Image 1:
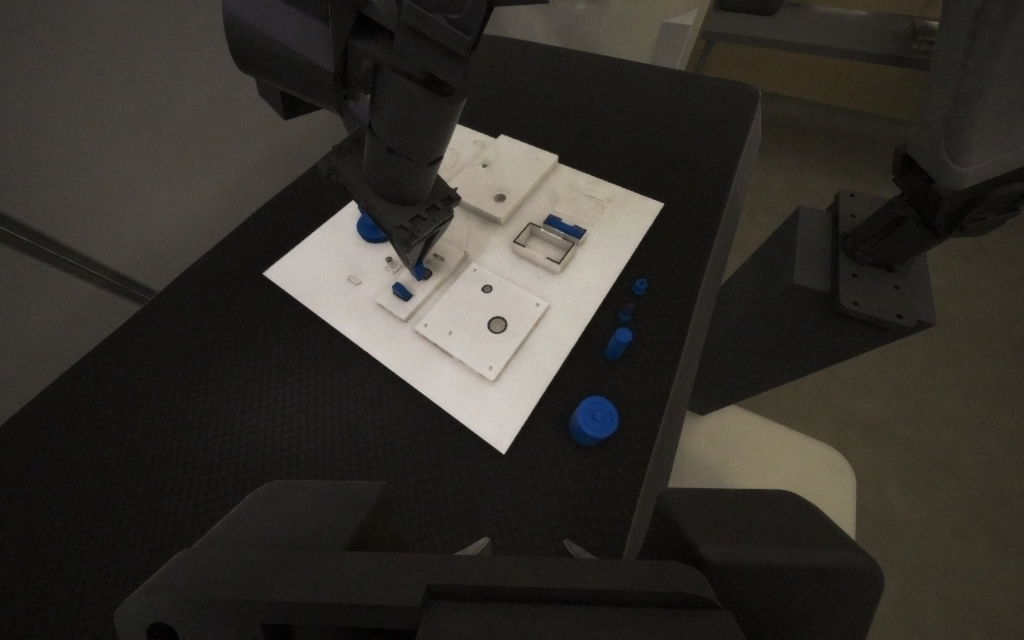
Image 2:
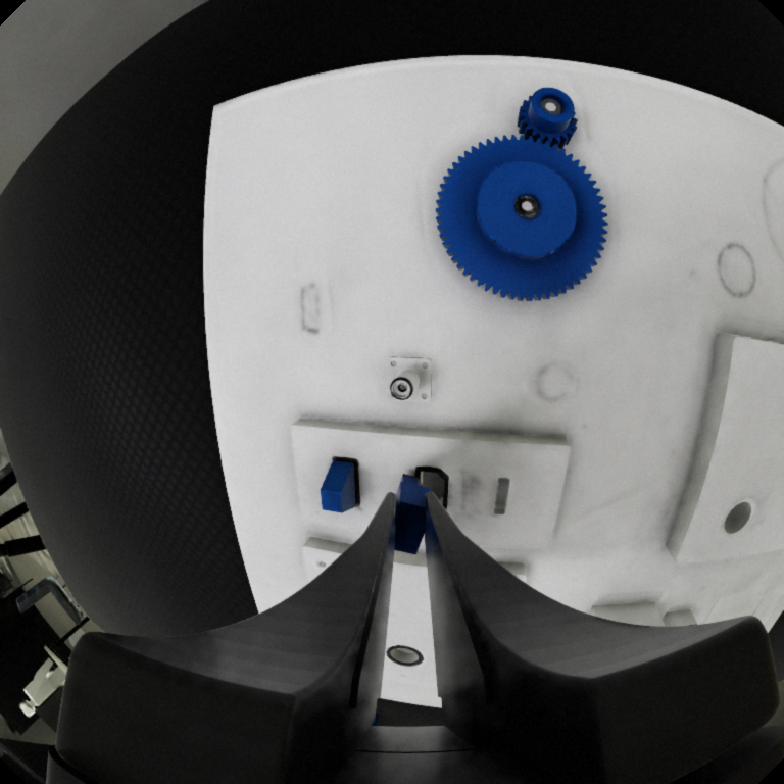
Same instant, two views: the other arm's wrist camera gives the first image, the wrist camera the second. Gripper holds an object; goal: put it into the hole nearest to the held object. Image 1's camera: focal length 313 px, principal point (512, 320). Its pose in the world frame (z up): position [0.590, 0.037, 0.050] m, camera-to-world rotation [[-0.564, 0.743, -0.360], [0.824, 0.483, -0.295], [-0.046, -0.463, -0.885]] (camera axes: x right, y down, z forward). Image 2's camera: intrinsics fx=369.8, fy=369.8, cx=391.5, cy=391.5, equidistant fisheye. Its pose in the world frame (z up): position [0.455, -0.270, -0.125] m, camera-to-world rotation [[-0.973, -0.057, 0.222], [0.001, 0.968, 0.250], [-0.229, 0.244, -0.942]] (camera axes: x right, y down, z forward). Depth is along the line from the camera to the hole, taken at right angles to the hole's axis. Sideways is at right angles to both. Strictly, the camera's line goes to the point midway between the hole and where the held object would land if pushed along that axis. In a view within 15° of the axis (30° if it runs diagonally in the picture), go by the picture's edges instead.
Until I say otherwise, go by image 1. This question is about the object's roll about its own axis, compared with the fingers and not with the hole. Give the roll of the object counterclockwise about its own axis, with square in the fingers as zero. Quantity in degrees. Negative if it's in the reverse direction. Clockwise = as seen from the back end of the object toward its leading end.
-15
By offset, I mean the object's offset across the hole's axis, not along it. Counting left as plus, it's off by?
8.1 mm
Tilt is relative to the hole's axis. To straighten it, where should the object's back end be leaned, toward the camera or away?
It should be leaned toward the camera.
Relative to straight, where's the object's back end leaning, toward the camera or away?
It's leaning away from the camera.
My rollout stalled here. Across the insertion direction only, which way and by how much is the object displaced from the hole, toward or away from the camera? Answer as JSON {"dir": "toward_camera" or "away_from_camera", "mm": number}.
{"dir": "toward_camera", "mm": 4.3}
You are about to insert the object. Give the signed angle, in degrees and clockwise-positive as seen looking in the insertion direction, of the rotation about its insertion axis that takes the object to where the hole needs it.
-15°
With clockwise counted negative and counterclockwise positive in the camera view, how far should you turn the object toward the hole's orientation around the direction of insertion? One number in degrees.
+15°
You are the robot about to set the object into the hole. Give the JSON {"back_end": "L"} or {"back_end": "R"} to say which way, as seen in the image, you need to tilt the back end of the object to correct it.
{"back_end": "L"}
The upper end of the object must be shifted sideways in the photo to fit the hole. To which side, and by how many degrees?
Left, 10°
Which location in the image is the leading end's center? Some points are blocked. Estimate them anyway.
(417, 275)
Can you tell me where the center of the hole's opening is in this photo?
(423, 272)
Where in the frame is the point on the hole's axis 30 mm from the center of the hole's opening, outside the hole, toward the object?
(415, 256)
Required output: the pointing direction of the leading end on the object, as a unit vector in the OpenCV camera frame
[-0.06, 0.61, 0.79]
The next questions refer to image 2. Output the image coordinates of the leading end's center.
(407, 494)
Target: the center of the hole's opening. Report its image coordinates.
(431, 492)
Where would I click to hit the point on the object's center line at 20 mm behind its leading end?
(408, 521)
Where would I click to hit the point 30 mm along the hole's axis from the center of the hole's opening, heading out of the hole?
(419, 534)
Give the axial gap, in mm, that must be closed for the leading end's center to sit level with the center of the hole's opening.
3.6 mm
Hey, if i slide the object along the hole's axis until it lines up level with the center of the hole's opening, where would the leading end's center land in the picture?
(409, 490)
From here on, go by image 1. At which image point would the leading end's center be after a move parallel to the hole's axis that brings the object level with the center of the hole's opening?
(418, 277)
